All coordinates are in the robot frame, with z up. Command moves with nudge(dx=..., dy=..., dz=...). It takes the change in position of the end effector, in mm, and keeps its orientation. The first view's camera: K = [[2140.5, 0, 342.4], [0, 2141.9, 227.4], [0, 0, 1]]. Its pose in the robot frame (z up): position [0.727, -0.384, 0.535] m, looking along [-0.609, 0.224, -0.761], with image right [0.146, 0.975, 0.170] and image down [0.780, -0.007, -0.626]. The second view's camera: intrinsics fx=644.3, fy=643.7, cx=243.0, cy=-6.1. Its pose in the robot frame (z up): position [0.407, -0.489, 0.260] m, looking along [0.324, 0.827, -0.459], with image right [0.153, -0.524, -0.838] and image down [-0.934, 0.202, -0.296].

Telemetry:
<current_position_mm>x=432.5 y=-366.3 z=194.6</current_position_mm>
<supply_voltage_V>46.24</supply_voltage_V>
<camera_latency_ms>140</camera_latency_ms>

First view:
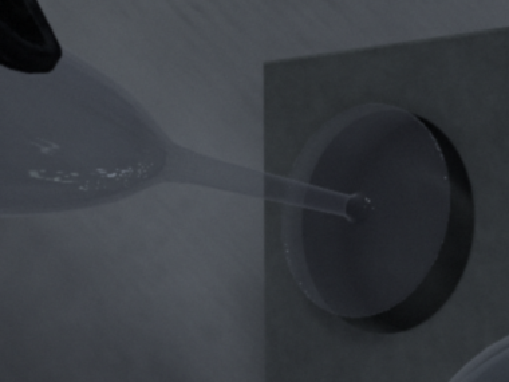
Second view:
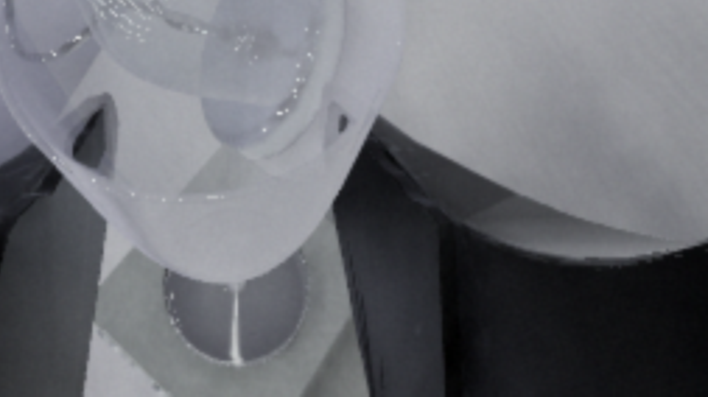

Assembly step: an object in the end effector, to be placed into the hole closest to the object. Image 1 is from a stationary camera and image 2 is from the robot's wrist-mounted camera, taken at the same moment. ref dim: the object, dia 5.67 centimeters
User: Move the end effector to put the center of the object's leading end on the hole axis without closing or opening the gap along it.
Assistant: nudge(dx=3.4, dy=1.3, dz=-0.1)
